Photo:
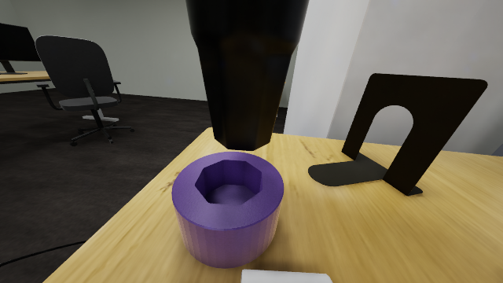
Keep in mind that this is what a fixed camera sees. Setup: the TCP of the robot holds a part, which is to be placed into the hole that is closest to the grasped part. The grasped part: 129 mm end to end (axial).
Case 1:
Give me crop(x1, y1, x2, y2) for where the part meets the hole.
crop(140, 0, 410, 270)
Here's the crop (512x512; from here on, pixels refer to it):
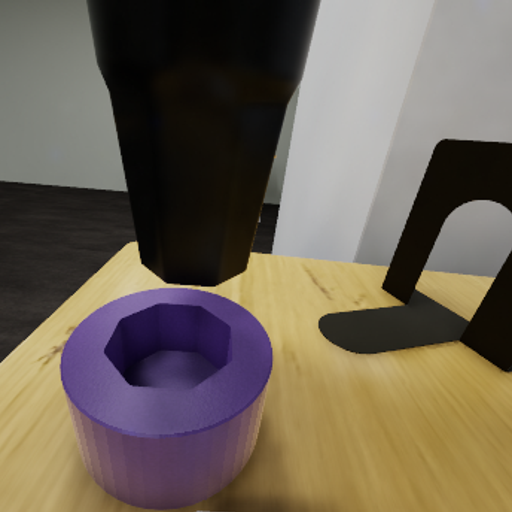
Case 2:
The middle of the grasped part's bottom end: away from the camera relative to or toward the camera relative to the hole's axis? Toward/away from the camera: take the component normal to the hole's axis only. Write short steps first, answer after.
Lower end at [195, 257], hole at [171, 338]
Gap along the axis ≈ 36.8 mm
Pushed straight in, it lands at [193, 316]
Its miss has a component of 21.3 px away from the camera
Scale that way ≈ 1.2 px/mm
Offset = 21.3 / 1.2 = 17.8 mm
Answer: away
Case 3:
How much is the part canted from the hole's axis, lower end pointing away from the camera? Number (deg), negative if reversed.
6
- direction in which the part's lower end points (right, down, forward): [-0.06, 0.84, 0.54]
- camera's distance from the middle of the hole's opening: 14.7 cm
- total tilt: 6 deg
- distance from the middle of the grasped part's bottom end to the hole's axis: 20.9 mm
